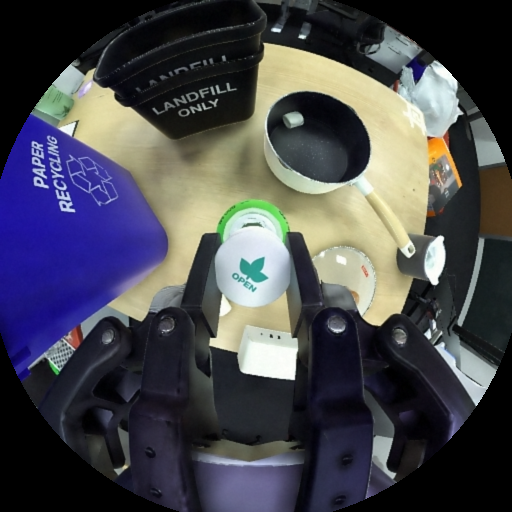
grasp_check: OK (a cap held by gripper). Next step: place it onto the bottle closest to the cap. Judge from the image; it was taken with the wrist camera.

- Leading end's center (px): [253, 258]
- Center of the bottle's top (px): [252, 239]
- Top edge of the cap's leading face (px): [253, 226]
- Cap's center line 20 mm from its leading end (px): [252, 270]
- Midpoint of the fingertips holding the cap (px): [253, 248]
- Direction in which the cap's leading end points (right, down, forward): [0.01, -0.21, 0.98]
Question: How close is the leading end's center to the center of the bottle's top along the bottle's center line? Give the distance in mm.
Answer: Hard to tell when looking along the axis: probably 16 to 27 mm. A look from the side would settle it.
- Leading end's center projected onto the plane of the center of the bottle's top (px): [254, 253]
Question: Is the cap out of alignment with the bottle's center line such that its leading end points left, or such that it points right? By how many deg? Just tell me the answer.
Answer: Right, 1°
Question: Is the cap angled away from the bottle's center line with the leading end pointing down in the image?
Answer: No
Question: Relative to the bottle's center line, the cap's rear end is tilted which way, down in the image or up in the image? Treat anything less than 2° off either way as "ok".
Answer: Down
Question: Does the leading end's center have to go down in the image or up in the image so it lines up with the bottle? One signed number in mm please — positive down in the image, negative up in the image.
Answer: -7.7
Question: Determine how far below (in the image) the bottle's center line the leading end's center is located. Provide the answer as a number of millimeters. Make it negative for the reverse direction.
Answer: 7.7
